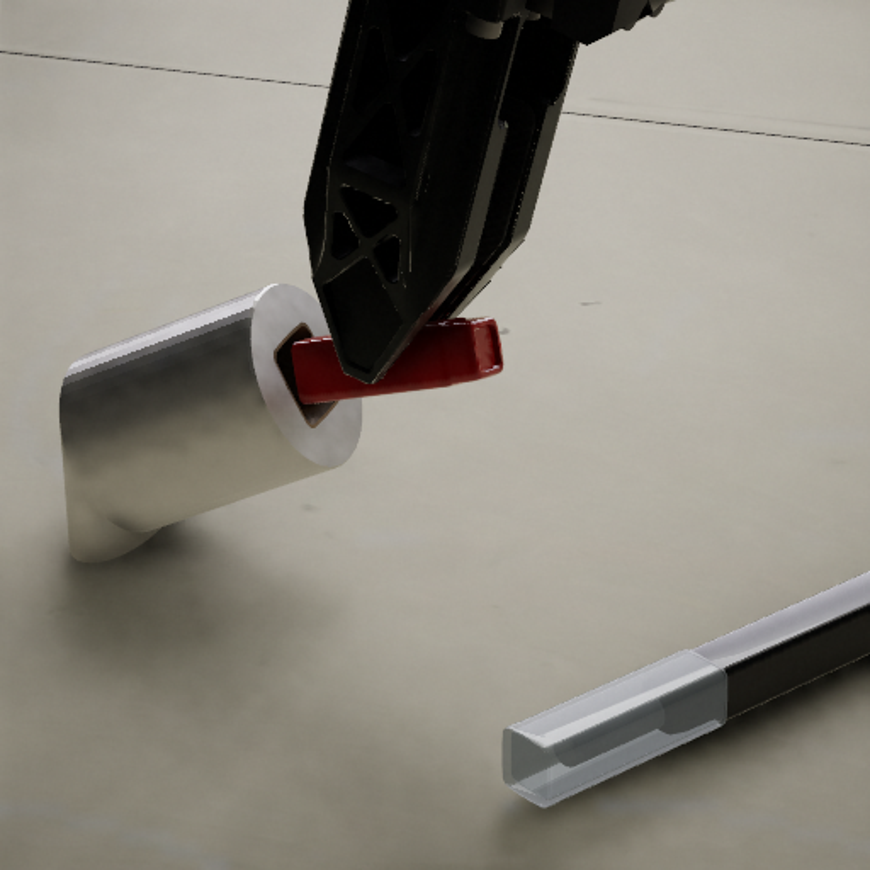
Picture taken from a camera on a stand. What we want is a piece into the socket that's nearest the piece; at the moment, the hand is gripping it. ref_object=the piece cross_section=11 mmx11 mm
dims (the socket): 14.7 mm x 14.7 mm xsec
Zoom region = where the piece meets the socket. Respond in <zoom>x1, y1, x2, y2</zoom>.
<zoom>210, 250, 560, 600</zoom>
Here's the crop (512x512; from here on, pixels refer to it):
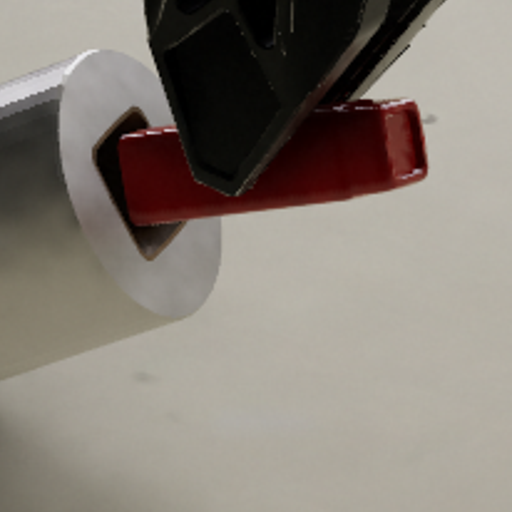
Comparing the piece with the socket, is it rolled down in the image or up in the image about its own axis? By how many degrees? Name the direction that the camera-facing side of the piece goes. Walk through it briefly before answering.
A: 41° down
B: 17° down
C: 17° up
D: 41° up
Across its leading end, its midline runs from [139, 130] to [155, 222]
Matched to the socket, that would run from [132, 134] to [162, 218]
So it's rolled about 17° up in the image
Final answer: C
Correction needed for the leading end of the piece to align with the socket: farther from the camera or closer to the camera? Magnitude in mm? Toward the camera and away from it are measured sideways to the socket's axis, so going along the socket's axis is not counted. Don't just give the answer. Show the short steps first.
Leading end at [147, 176], socket at [142, 183]
Gap along the axis ≈ 4.8 mm
Pushed straight in, it lands at [114, 188]
Its miss has a component of 28.1 px closer to the camera
Scale that way ≈ 4.34 px/mm
Offset = 28.1 / 4.34 = 6.5 mm
Final answer: Farther, 6.5 mm
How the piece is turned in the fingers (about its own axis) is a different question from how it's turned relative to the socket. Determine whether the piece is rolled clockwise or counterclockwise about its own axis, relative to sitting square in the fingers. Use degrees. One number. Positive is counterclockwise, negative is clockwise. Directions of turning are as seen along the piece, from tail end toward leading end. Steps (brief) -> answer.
Across its leading end, its midline runs from [139, 130] to [155, 222]
Square in the fingers, that would run from [135, 131] to [158, 220]
So it's rolled about 9° clockwise
Final answer: -9
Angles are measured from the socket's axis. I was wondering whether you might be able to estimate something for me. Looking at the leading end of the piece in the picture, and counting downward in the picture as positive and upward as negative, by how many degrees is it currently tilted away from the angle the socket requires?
-10°
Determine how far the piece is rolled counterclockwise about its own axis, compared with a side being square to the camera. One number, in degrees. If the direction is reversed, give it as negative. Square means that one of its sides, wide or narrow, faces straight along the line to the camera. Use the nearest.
4
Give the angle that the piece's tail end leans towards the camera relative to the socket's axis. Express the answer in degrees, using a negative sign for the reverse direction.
3
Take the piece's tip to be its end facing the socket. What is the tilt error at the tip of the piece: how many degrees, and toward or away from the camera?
3° away from the camera
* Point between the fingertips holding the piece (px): [248, 173]
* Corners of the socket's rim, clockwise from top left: [137, 104], [192, 210], [146, 262], [90, 154]
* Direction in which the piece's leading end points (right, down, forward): [-0.85, 0.10, 0.51]
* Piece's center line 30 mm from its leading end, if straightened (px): [361, 99]
